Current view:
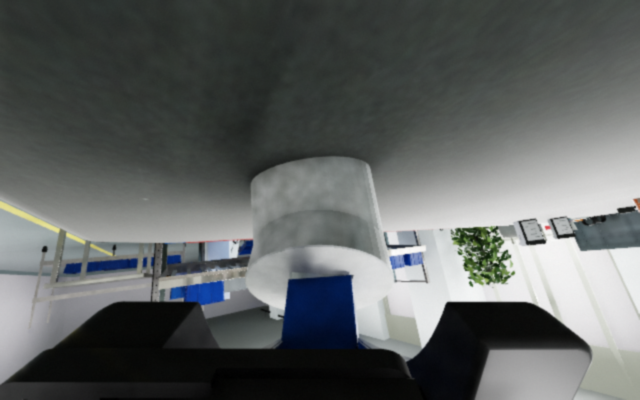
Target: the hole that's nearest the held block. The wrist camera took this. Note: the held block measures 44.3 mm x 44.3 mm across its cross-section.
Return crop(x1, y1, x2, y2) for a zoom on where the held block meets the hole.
crop(270, 260, 410, 400)
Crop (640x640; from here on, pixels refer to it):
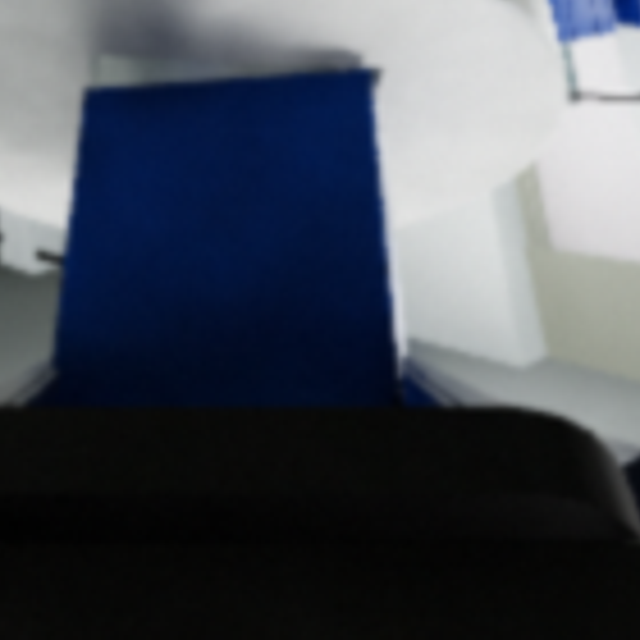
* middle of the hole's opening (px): x=226, y=128
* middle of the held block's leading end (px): x=247, y=140
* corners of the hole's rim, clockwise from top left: x=88, y=55, x=383, y=68, x=339, y=187, x=93, y=178
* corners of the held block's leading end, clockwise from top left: x=82, y=87, x=371, y=67, x=389, y=185, x=147, y=198
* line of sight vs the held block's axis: 67 degrees
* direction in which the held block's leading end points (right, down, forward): [0.01, -0.70, 0.72]
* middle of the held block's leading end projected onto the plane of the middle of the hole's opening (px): x=247, y=129

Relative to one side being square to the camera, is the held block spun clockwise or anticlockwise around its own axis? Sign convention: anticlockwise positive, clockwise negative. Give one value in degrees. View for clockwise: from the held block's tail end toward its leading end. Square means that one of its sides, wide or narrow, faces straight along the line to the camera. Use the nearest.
9

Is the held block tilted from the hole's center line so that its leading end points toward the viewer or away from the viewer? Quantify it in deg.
1 degree toward

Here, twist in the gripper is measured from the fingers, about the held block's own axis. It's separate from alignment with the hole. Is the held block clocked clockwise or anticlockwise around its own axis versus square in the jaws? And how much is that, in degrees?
10 degrees anticlockwise

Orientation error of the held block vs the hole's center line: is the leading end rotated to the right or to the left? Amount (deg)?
0 degrees

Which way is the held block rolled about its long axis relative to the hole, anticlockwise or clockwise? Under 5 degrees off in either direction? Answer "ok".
anticlockwise

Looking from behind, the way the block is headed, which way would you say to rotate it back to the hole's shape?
Clockwise.

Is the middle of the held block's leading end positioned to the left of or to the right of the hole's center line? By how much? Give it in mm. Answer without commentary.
4 mm right
